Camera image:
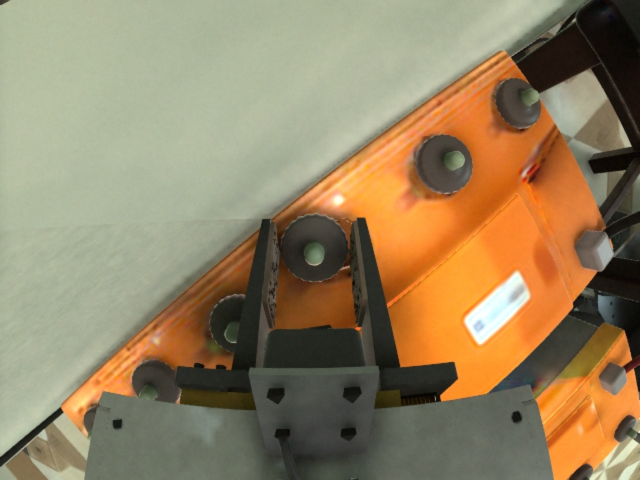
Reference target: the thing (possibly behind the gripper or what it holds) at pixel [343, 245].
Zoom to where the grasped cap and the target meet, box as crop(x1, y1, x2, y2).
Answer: crop(240, 170, 430, 360)
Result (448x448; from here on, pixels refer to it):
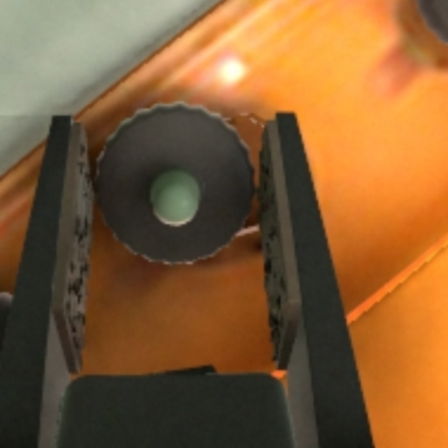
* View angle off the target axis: 8°
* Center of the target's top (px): (244, 178)
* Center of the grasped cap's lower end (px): (175, 179)
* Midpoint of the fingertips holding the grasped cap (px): (174, 160)

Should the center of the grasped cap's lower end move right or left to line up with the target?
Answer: Right

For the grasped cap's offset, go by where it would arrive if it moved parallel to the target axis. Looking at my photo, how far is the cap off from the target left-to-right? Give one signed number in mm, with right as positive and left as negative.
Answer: -16.1 mm

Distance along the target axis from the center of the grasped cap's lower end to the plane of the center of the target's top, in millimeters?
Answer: Unclear when looking along the axis: roughly 0 to 16 mm. A look from the side would help.
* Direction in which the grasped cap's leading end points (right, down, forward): [-0.02, -0.19, 0.98]
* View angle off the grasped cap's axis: 12°
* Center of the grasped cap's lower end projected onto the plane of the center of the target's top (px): (174, 178)

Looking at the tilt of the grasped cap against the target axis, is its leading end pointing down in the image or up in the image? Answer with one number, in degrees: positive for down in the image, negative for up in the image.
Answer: -7

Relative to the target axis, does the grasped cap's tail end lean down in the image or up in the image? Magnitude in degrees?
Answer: Down, 7°
